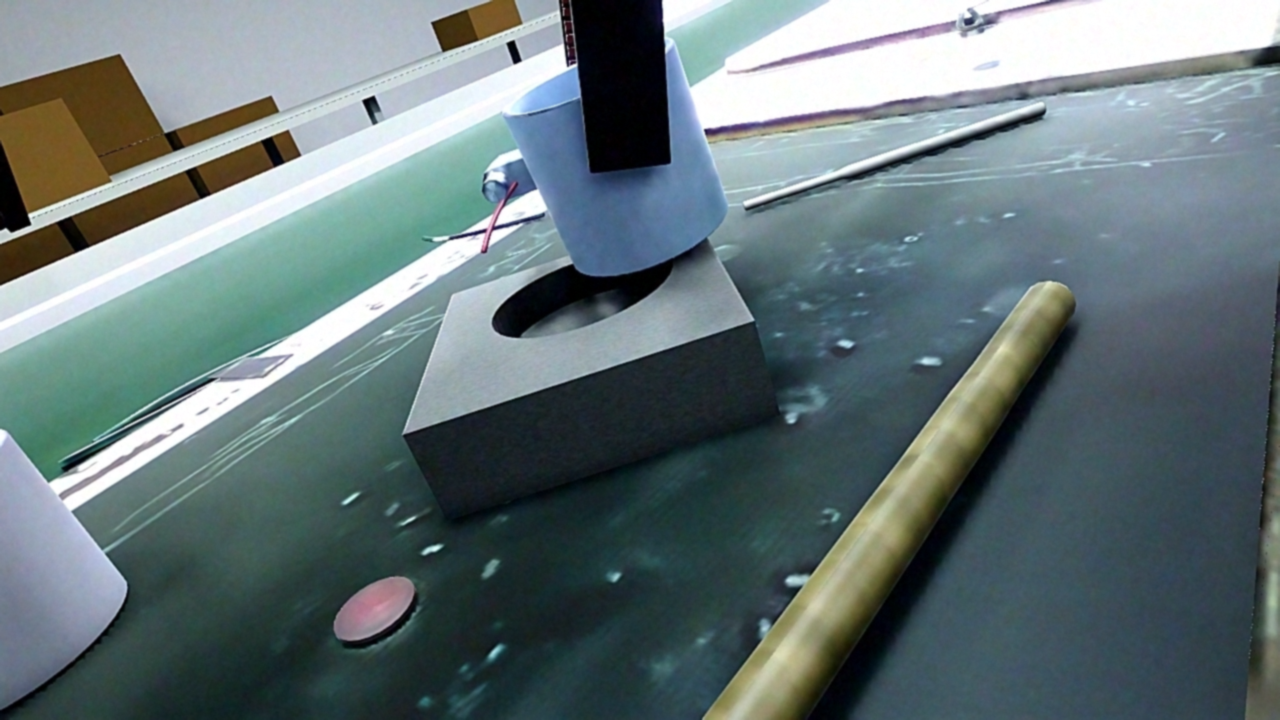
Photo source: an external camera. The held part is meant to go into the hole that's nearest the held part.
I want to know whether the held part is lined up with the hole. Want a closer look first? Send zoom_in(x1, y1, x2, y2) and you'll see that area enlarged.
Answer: zoom_in(410, 0, 1010, 600)
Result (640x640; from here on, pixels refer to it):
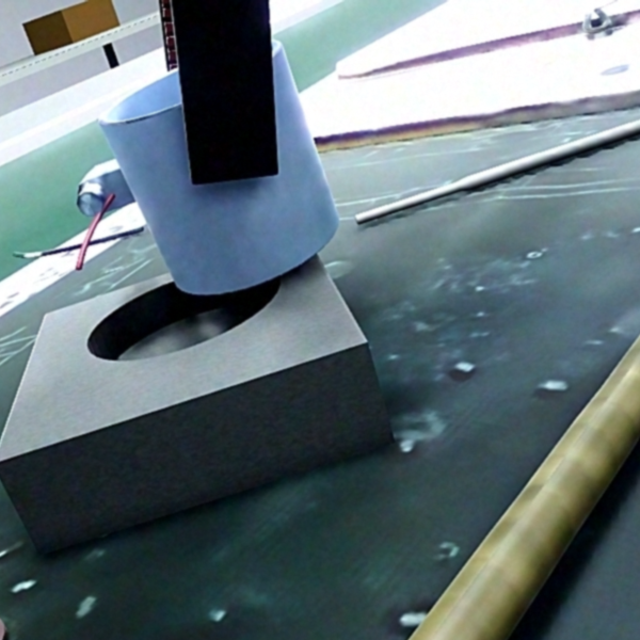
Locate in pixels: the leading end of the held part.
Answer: [255, 248]
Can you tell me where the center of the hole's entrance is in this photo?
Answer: [182, 309]
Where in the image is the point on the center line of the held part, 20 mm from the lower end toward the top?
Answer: [232, 191]
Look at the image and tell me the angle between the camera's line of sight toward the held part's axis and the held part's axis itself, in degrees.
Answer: 69°
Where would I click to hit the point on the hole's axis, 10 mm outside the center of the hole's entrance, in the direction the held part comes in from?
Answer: [171, 279]
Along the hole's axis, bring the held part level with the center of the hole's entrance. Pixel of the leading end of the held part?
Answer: [259, 259]
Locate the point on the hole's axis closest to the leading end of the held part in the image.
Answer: [178, 298]
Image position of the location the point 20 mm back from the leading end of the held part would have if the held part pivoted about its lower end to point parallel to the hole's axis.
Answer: [236, 188]
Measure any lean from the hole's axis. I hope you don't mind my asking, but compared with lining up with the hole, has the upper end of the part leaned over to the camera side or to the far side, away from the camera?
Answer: Camera side
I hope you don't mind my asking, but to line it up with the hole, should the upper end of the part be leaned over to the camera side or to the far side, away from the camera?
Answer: Far side
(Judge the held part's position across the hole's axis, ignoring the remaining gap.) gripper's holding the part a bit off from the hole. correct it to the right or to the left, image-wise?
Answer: to the left
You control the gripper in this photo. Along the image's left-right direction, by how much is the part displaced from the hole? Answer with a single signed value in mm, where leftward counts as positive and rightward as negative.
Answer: -27.3 mm
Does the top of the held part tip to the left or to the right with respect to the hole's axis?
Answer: left
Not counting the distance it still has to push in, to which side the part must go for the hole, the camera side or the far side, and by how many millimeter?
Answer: To the camera side, 21.8 mm.
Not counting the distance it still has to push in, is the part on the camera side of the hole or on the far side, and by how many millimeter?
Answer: On the far side, 21.8 mm.
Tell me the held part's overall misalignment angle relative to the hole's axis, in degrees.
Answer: 6°
